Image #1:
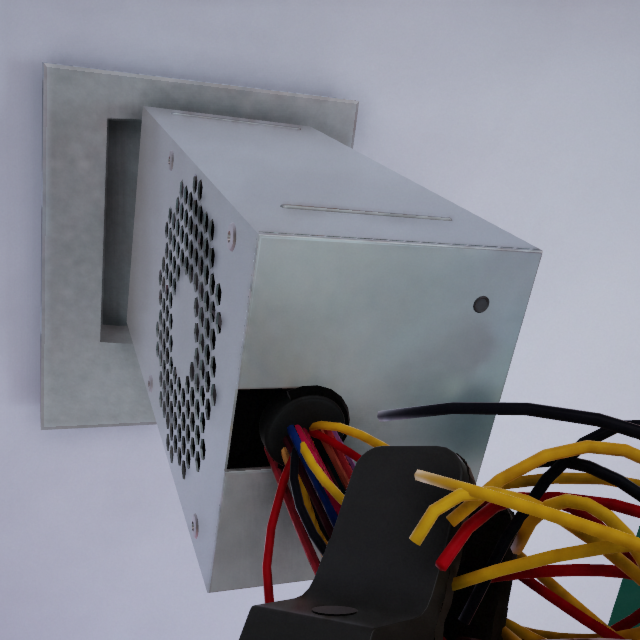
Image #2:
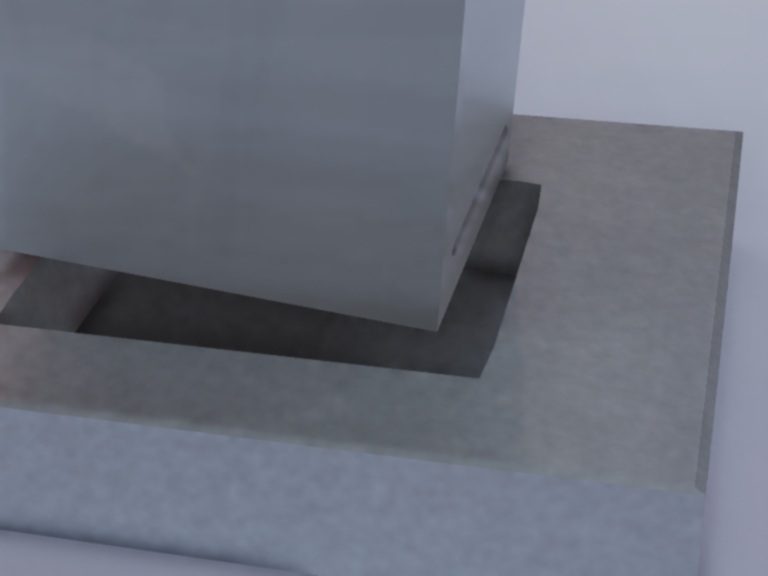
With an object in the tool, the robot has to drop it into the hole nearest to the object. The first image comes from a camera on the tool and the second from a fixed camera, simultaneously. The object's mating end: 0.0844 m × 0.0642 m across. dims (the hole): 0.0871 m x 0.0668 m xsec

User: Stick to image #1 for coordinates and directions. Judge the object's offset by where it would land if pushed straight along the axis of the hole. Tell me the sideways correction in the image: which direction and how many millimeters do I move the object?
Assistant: Left, 9 mm
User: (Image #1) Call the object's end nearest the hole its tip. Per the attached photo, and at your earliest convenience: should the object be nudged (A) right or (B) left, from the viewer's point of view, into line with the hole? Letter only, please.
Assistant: B
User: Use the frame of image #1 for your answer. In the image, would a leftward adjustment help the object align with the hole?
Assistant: Yes
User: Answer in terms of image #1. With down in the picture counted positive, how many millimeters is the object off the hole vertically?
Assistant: -6 mm
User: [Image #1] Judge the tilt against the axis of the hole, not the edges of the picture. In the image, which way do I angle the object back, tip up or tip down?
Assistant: Tip down
